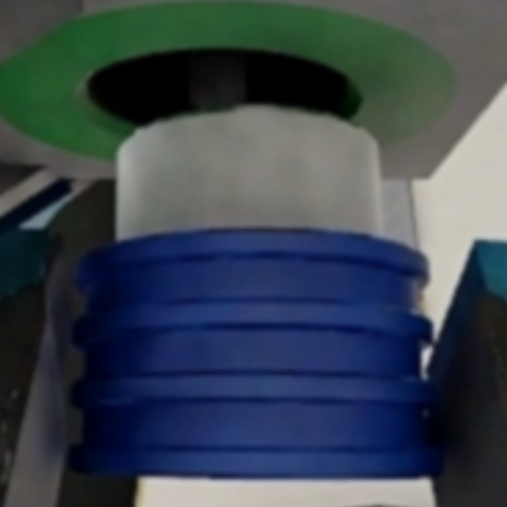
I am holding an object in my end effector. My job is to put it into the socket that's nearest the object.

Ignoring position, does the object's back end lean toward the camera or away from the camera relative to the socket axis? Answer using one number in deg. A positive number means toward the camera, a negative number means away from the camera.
1
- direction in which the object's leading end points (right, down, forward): [0.01, -0.97, 0.25]
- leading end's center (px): [245, 149]
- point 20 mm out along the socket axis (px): [214, 260]
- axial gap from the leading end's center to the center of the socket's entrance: 6 mm
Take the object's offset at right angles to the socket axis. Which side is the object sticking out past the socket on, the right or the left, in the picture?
right
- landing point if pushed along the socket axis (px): [245, 105]
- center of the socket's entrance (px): [214, 105]
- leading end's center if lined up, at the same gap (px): [214, 148]
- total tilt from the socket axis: 1 degree
